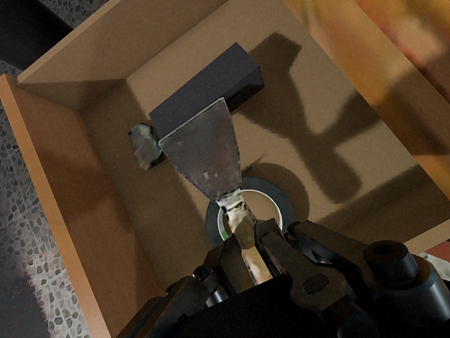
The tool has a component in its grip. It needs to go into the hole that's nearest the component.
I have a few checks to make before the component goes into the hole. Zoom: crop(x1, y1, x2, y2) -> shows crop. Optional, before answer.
crop(40, 30, 320, 310)
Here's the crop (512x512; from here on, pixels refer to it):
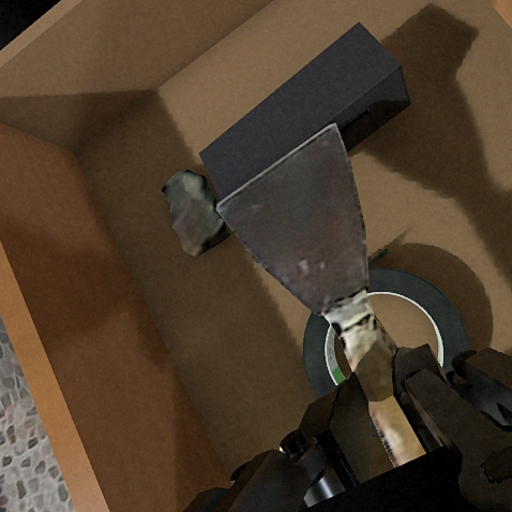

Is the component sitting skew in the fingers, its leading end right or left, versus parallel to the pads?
Left

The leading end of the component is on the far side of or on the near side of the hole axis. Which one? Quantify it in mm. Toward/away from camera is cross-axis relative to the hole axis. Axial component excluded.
Near side, 21.4 mm

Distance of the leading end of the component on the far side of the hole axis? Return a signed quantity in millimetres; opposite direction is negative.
-21.4

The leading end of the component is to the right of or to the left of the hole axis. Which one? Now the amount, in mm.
Left, 20.8 mm

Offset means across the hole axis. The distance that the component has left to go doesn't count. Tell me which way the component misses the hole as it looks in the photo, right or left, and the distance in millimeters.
Left, 20.8 millimeters

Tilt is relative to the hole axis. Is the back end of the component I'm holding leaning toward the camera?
No.

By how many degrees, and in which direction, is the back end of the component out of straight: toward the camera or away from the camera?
9°, away from the camera
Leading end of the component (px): x=271, y=164
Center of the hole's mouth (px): x=311, y=153
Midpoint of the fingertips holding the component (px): x=382, y=364
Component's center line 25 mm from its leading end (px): x=294, y=204
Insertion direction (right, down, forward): [-0.47, -0.78, 0.42]
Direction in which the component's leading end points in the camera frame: [-0.47, -0.84, 0.28]
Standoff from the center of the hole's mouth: 10.9 mm
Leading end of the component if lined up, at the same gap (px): x=320, y=166
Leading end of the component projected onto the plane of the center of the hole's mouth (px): x=263, y=150
